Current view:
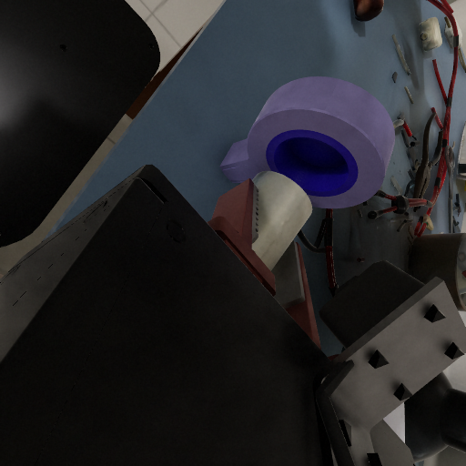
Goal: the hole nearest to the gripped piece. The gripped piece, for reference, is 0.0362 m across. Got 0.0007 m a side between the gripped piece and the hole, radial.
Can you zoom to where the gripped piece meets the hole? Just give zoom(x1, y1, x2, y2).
zoom(190, 110, 390, 310)
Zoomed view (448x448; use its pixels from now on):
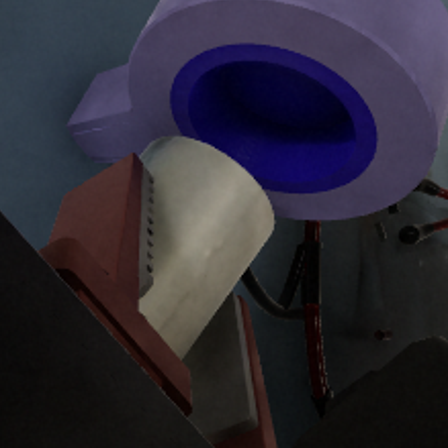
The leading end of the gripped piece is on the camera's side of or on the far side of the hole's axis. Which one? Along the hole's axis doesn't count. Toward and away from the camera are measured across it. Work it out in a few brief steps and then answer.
Leading end at (208, 191), hole at (267, 126)
Gap along the axis ≈ 9.1 mm
Pushed straight in, it lands at (221, 162)
Its miss has a component of 50.8 px away from the camera
Scale that way ≈ 2.67 px/mm
Offset = 50.8 / 2.67 = 19.0 mm
=> Far side
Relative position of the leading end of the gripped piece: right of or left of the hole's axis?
Left
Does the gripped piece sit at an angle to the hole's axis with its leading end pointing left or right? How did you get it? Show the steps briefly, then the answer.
Leading end at (208, 191)
20 mm back along its center line: (161, 251)
If it were straight, that would be at (176, 258)
The difference has a component of 16.5 px left
At about 4.35 px/mm, that's 16.5 / 4.35 = 3.8 mm
Its back end leans asin(3.8 / 20) = 11° that way, so its leading end points right
=> Right
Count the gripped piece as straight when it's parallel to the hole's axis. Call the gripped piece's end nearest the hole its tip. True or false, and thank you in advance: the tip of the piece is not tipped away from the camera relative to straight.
True
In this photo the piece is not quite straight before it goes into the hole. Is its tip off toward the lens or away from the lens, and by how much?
Toward the lens, 3°
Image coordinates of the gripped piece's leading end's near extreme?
(223, 151)
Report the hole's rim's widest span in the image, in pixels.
174
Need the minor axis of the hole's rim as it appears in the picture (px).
113
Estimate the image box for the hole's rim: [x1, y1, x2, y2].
[187, 60, 355, 182]
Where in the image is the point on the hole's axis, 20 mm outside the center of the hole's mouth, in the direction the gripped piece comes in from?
(236, 197)
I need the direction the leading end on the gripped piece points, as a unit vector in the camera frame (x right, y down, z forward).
[0.59, -0.74, 0.32]
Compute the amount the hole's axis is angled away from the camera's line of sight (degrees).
51
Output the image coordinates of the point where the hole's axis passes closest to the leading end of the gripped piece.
(253, 157)
